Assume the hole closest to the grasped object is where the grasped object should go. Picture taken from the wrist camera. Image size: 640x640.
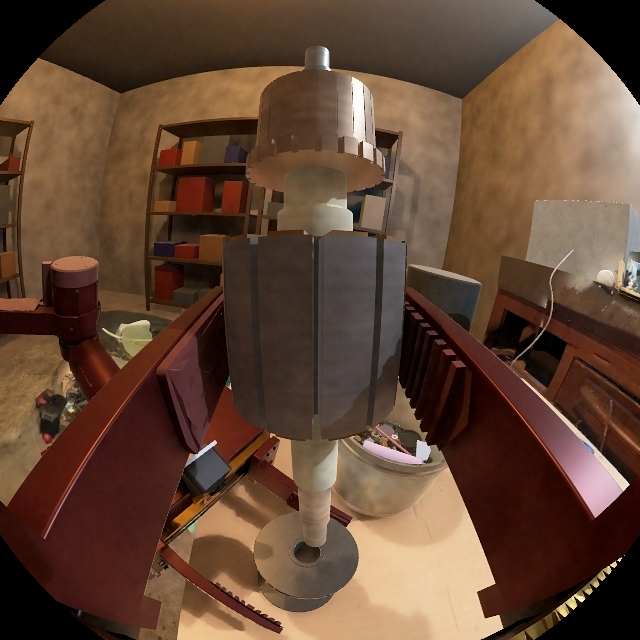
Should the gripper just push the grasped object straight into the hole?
Not yet. Swing the grasped object's upper end 8.9° right and 5.3° closer to the camera, pivoting on its leading end. Shift the grasped object 1.7 mm left and 1.7 mm farther from the camera. Then guide it straight in.
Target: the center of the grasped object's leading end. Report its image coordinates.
(315, 539)
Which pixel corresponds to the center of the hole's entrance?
(307, 551)
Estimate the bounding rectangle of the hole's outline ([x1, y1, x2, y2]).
[293, 541, 320, 563]
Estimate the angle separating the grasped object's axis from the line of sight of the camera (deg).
30.5°
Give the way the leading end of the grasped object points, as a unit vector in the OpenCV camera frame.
[-0.01, 0.98, 0.21]
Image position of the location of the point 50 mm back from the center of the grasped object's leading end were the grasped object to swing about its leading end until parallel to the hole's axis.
(334, 481)
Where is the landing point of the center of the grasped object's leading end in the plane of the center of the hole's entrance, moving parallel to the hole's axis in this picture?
(309, 555)
